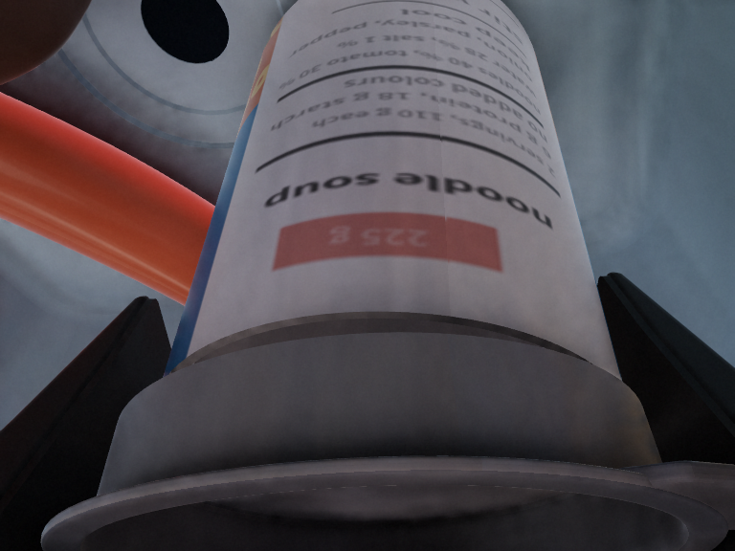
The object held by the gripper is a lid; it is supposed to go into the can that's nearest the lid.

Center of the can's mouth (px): (388,445)
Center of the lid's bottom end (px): (380,456)
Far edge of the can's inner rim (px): (385,515)
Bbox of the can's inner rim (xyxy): [164, 318, 623, 515]
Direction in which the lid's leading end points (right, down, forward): [-0.02, -0.81, 0.59]
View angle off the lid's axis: 71.6°
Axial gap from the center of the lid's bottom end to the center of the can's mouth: 0.005 m
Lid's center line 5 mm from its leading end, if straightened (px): (378,499)
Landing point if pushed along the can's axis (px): (381,416)
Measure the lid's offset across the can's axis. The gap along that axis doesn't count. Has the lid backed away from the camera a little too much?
No
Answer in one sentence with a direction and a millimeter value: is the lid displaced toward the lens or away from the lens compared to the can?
It is displaced 9 mm toward the lens.
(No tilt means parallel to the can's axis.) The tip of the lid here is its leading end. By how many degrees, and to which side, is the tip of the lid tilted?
3.7° to the left
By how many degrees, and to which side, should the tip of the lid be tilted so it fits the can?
3.7° to the right
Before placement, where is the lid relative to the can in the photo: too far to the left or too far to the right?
It's too far to the left.
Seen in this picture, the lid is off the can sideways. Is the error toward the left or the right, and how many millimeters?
Toward the left, 1 mm
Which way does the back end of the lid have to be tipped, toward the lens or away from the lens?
Toward the lens
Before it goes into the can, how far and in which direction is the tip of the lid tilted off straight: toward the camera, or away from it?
3.8° toward the camera
